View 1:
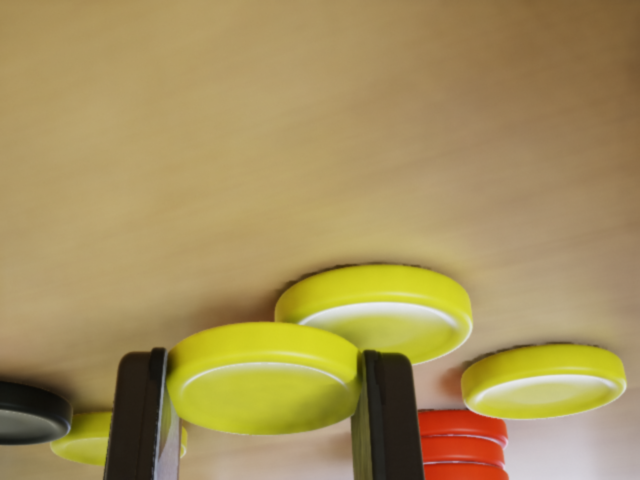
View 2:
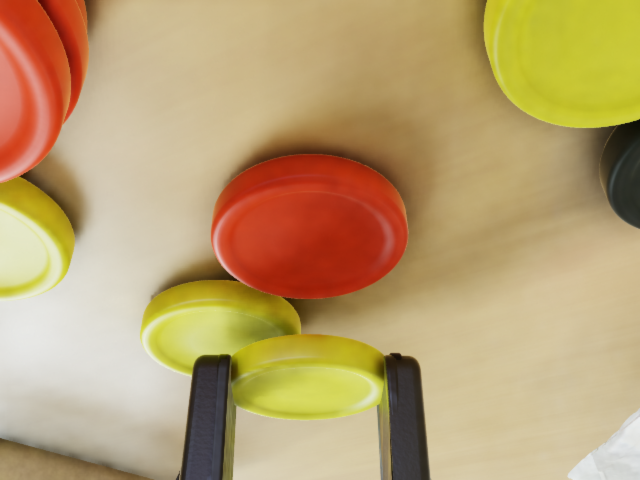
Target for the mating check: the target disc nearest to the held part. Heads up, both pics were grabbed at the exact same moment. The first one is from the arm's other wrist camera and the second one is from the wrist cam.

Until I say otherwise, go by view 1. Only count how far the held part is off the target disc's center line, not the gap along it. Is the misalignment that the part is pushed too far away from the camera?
No
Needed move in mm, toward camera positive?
-1 mm
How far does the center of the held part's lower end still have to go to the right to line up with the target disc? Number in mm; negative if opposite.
+17
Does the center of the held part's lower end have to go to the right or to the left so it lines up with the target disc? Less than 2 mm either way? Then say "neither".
right
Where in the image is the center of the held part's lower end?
[265, 366]
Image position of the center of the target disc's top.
[373, 338]
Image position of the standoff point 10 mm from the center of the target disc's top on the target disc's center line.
[377, 399]
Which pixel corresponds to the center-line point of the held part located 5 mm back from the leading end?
[265, 396]
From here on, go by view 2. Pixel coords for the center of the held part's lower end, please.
[307, 367]
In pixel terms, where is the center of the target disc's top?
[221, 346]
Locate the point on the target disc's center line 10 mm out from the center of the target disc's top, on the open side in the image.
[217, 393]
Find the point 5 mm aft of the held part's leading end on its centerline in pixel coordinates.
[308, 391]
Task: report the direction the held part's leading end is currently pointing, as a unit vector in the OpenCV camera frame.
[-0.02, -0.83, 0.55]
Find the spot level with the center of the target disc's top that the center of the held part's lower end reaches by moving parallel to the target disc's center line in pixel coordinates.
[307, 345]
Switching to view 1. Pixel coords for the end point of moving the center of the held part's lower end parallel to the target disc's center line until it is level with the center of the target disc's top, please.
[266, 339]
